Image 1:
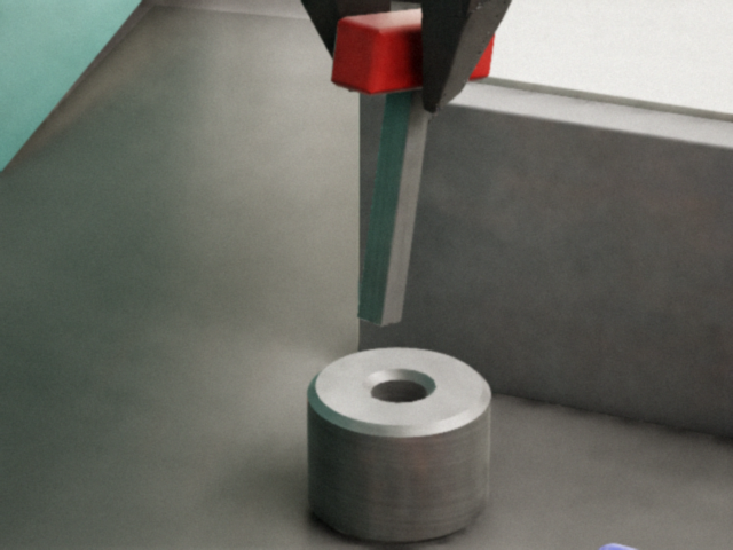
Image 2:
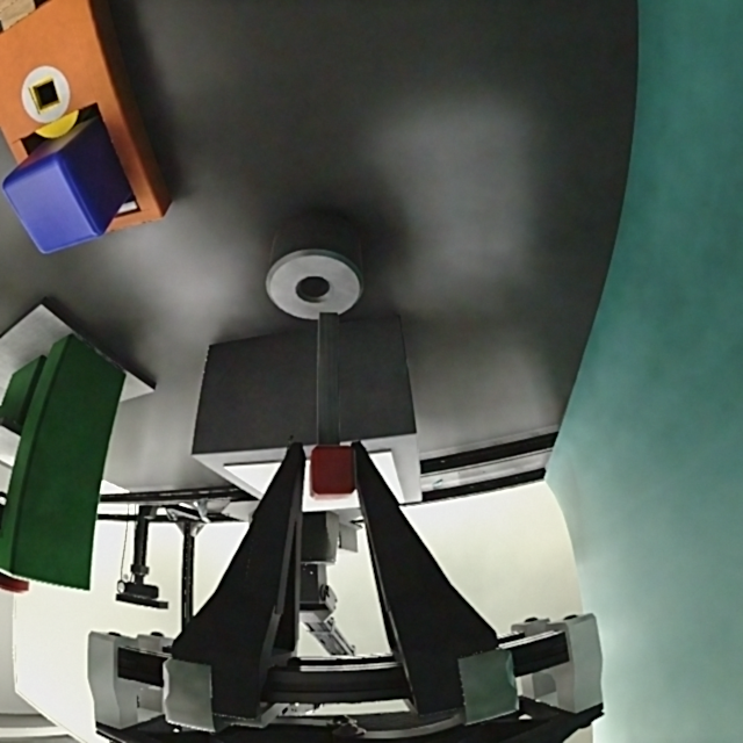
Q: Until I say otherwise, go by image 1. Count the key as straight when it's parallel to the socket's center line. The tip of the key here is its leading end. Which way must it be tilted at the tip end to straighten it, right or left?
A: right
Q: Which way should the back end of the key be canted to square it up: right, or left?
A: It should be canted left.
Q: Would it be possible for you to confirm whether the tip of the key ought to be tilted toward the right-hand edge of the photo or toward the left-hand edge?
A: It ought to be tilted toward the right-hand edge.
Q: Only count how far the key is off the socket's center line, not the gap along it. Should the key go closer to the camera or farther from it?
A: Closer
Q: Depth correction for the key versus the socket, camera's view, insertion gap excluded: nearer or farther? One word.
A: nearer
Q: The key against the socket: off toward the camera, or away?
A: away
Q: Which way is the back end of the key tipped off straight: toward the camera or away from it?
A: The back end is tipped away from the camera.
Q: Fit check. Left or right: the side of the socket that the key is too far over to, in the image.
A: Left
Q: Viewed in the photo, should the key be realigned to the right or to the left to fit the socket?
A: Right
